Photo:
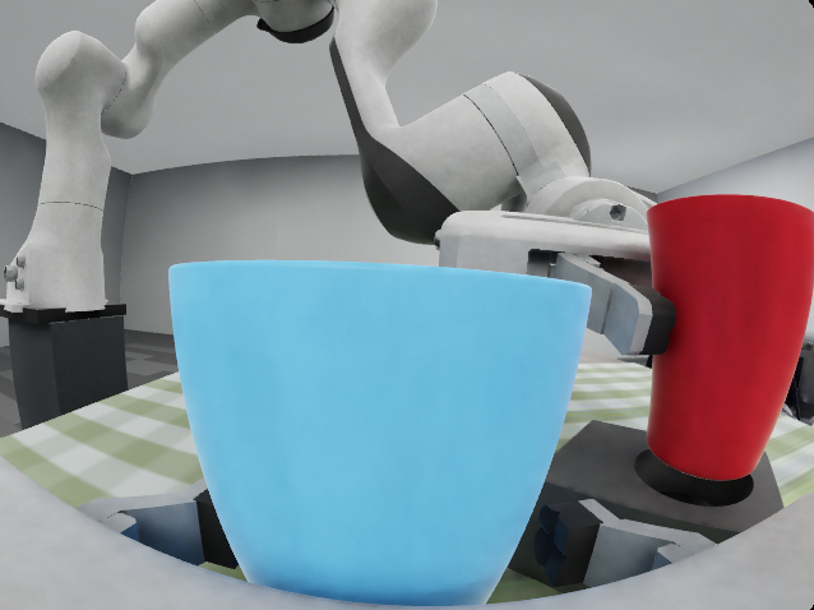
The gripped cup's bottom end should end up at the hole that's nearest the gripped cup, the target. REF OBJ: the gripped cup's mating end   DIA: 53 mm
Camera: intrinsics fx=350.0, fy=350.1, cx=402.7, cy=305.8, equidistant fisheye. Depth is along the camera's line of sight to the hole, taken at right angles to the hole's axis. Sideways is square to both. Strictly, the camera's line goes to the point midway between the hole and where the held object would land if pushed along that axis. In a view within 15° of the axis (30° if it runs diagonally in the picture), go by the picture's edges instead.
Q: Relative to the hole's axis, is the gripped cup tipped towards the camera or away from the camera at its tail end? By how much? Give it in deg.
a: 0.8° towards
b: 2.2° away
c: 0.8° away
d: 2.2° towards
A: d
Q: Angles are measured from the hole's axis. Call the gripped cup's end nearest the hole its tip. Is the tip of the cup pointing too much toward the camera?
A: No
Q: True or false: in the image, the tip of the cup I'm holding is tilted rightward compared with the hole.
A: False
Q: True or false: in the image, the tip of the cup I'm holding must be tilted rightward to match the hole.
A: True
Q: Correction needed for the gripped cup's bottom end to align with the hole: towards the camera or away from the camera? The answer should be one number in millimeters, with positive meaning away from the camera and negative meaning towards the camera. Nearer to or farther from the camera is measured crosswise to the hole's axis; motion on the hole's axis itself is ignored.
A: 8.0
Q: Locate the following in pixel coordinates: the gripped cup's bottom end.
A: x=701, y=450
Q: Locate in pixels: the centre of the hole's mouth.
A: x=694, y=471
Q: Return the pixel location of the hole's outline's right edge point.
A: x=753, y=484
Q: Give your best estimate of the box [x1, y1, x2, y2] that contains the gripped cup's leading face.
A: [645, 426, 755, 483]
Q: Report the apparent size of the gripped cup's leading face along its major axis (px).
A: 113 px
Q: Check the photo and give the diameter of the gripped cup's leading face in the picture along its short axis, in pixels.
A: 51 px
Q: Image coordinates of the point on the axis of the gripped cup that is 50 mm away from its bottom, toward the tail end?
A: x=730, y=312
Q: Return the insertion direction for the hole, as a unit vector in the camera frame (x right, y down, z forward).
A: [-0.05, 1.00, 0.05]
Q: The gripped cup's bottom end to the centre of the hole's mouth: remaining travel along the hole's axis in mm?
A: 11.8 mm
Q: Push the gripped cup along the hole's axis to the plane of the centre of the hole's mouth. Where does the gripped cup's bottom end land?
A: x=692, y=479
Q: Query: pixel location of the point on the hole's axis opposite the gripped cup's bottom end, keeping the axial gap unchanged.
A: x=703, y=443
